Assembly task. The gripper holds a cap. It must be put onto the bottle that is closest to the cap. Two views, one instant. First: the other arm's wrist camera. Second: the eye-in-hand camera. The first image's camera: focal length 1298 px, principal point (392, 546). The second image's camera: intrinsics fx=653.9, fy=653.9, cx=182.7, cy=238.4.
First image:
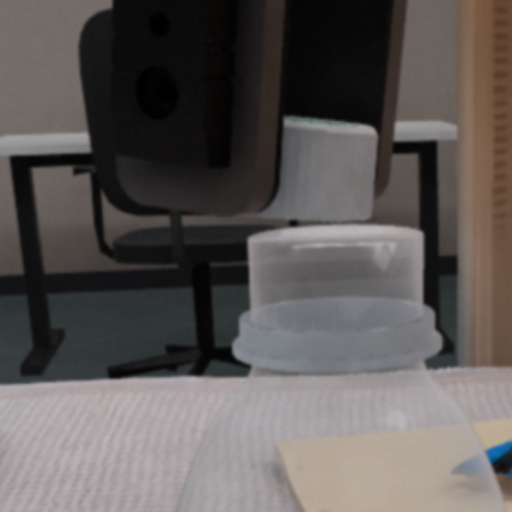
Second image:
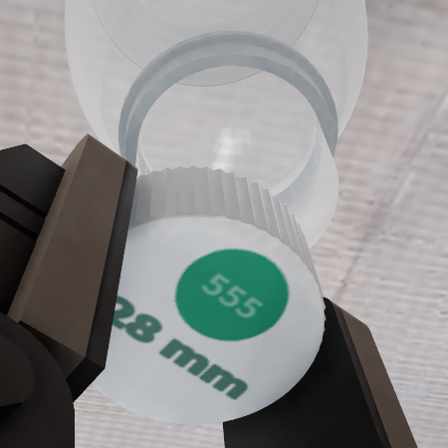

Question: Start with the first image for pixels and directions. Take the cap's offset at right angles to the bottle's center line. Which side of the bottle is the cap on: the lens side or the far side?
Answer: the far side
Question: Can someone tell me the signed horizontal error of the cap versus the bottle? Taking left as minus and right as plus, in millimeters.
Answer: -9.8 mm
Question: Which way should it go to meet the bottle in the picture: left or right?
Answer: Right
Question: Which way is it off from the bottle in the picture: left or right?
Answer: Left
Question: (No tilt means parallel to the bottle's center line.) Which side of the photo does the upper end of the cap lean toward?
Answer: The right.
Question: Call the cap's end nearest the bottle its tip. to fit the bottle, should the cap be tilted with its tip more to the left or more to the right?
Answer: right
